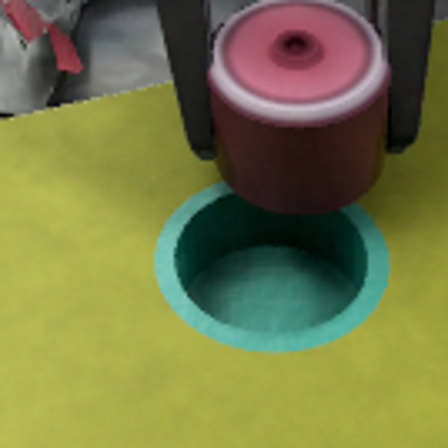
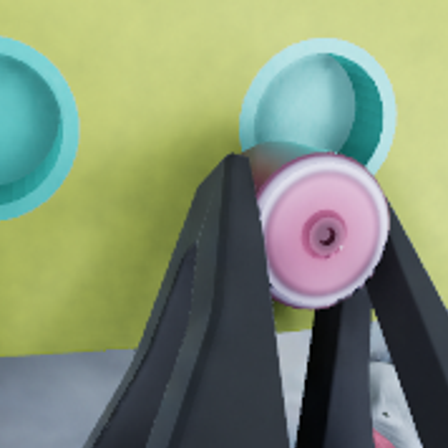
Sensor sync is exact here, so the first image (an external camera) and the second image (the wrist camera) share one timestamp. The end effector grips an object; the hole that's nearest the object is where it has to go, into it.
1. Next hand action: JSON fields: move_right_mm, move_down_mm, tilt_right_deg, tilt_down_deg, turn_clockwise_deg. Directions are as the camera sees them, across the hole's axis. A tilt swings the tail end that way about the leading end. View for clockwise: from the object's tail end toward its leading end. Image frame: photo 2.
{"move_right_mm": 10.5, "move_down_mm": -14.4, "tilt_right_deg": -2, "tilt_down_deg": 7, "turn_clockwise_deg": 0}
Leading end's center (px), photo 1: (297, 145)
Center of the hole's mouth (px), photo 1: (269, 254)
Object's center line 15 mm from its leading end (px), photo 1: (296, 75)
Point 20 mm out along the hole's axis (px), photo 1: (263, 147)
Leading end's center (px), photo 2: (276, 210)
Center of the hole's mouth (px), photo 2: (321, 123)
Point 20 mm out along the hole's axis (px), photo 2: (369, 149)
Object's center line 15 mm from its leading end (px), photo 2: (311, 228)
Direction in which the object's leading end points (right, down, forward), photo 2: [-0.34, -0.09, 0.93]
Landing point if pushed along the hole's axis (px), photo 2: (268, 203)
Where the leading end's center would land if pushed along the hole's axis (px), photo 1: (298, 168)
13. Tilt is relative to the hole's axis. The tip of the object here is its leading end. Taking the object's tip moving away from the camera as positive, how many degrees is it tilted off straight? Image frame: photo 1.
7.6°
